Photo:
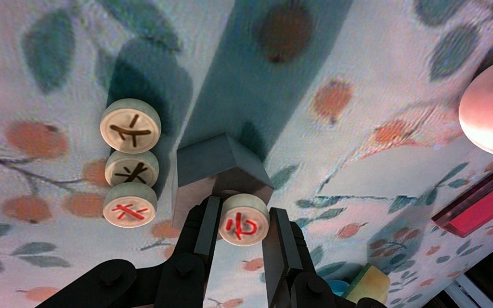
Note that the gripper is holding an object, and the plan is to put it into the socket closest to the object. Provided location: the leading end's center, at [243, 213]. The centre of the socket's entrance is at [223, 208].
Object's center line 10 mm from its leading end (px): [243, 226]
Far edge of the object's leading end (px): [247, 232]
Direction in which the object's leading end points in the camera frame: [0.00, -0.40, 0.92]
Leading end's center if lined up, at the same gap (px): [225, 216]
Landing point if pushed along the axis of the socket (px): [241, 205]
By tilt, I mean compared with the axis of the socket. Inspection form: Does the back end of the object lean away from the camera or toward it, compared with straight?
The back end leans 15° toward the camera.
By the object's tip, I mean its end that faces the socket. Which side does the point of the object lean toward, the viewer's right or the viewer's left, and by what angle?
The viewer's right, 12°
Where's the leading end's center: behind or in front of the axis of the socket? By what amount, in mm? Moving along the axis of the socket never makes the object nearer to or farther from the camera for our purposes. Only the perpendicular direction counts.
1.9 mm behind
